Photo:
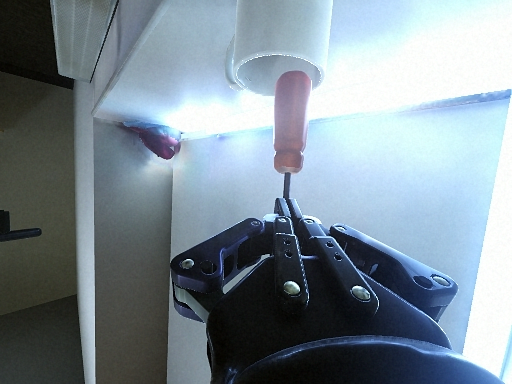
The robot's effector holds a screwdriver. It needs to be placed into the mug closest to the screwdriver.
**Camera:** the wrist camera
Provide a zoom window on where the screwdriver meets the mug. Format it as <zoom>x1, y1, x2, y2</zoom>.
<zoom>150, 0, 450, 300</zoom>
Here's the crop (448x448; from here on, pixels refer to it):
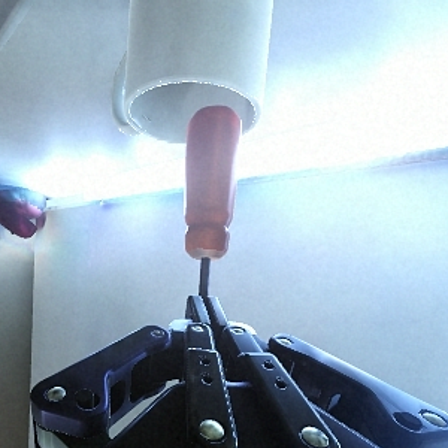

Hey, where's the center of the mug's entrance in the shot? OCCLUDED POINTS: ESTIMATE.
[190, 120]

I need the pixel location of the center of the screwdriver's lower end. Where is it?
[214, 120]

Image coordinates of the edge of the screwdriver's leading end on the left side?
[189, 120]

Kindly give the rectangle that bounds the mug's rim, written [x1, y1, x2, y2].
[129, 82, 255, 144]

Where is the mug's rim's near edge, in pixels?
[190, 82]

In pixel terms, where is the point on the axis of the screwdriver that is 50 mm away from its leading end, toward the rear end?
[209, 198]

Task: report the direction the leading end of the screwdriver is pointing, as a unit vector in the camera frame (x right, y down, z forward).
[0.07, -0.99, 0.09]

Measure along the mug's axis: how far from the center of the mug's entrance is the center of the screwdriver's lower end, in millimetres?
7.8 mm

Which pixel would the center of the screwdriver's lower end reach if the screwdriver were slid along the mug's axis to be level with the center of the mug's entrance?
[215, 107]

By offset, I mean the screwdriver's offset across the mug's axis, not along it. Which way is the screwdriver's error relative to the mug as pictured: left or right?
Right

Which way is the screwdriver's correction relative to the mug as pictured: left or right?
Left

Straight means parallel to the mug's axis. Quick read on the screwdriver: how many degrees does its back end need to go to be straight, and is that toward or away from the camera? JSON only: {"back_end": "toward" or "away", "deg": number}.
{"back_end": "away", "deg": 11}

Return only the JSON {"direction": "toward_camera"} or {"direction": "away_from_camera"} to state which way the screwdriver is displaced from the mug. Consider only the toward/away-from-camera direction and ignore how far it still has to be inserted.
{"direction": "toward_camera"}

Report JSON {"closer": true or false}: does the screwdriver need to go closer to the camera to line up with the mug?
{"closer": false}
